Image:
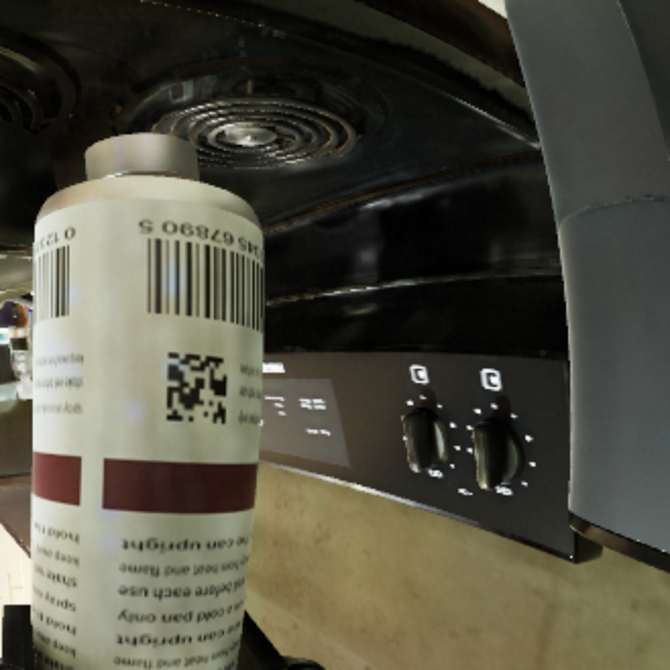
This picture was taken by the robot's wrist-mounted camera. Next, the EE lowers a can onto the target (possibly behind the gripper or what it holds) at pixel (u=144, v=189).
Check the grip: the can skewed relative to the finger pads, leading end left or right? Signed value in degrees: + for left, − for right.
0

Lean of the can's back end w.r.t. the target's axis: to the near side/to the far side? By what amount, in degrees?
3° to the near side

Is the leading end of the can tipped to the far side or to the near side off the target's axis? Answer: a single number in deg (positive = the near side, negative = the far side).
-3

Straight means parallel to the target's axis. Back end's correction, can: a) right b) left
a

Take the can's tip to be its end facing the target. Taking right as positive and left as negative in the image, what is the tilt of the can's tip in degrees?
4°

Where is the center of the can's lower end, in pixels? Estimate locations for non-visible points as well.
[148, 211]

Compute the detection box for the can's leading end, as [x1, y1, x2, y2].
[41, 173, 256, 239]

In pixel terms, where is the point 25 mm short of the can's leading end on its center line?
[148, 311]

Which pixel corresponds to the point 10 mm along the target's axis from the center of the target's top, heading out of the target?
[148, 227]

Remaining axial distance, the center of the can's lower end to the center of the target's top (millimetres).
5 mm

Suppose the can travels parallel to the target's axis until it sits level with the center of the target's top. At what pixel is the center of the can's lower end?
[146, 191]
